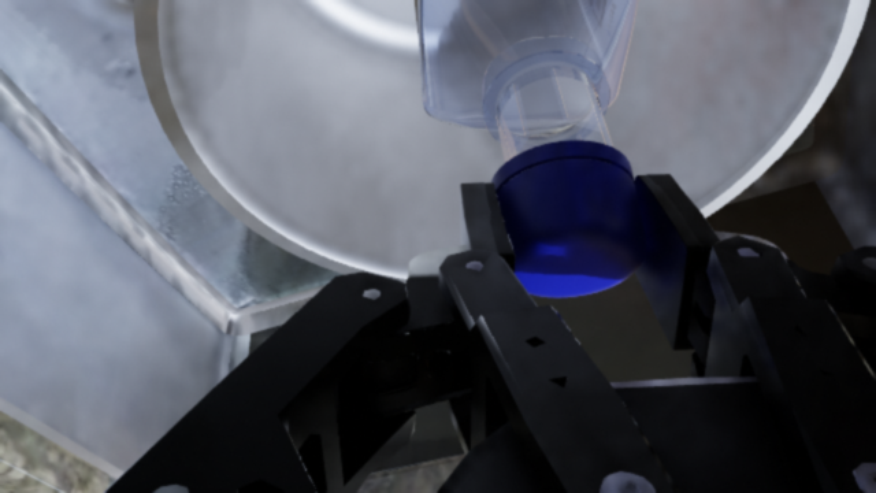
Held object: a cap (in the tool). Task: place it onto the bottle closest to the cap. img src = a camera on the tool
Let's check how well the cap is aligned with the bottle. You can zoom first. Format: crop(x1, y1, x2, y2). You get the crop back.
crop(440, 60, 690, 310)
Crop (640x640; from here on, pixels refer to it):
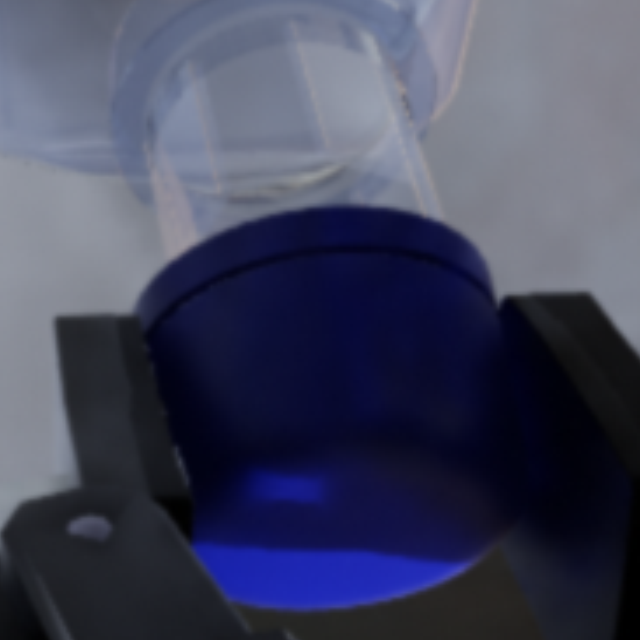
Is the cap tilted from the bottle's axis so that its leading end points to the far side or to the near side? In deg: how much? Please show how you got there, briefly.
Leading end at (308, 317)
20 mm back along its center line: (341, 518)
If it were straight, that would be at (354, 493)
The difference has a component of 24.1 px to the far side
At about 7.48 px/mm, that's 24.1 / 7.48 = 3.2 mm
Its back end leans asin(3.2 / 20) = 9° that way, so its leading end points to the near side
So: near side, 9°
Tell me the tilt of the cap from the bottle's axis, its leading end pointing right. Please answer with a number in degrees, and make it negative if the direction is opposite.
4
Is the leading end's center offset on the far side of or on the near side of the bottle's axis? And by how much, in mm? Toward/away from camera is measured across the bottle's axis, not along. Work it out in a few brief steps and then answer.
Leading end at (308, 317), bottle at (311, 260)
Gap along the axis ≈ 9.6 mm
Pushed straight on, it lands at (289, 241)
Its miss has a component of 23.6 px to the near side
Scale that way ≈ 7.78 px/mm
Offset = 23.6 / 7.78 = 3.0 mm
So: near side, 3.0 mm
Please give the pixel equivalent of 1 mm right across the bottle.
11.1
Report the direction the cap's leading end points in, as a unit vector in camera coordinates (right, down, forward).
[-0.06, -0.86, 0.50]
